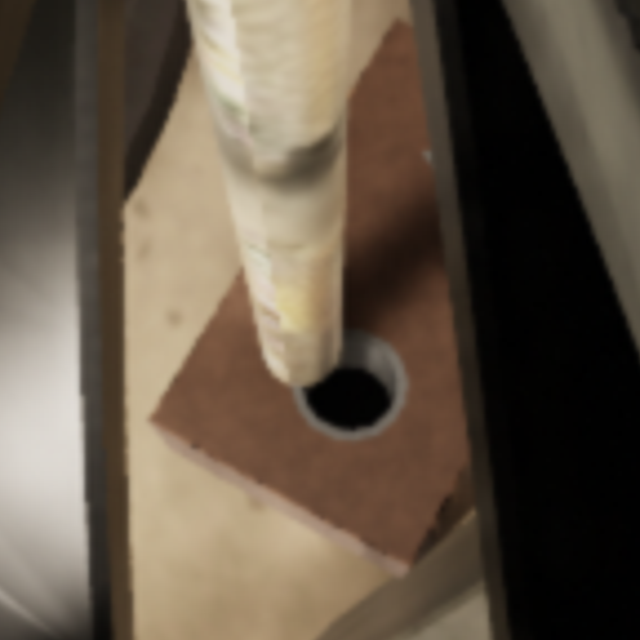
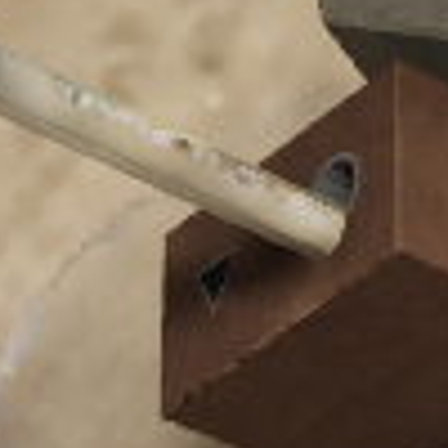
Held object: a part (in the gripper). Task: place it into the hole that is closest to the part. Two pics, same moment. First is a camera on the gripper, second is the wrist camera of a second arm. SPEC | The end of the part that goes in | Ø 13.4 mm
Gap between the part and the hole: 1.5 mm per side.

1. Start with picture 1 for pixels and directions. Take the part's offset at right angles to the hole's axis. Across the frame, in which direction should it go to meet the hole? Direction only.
right
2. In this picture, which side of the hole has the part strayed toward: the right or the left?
It has strayed toward the left.
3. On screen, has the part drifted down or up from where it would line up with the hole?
Up
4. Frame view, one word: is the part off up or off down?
up
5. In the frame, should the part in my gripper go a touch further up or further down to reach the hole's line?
down
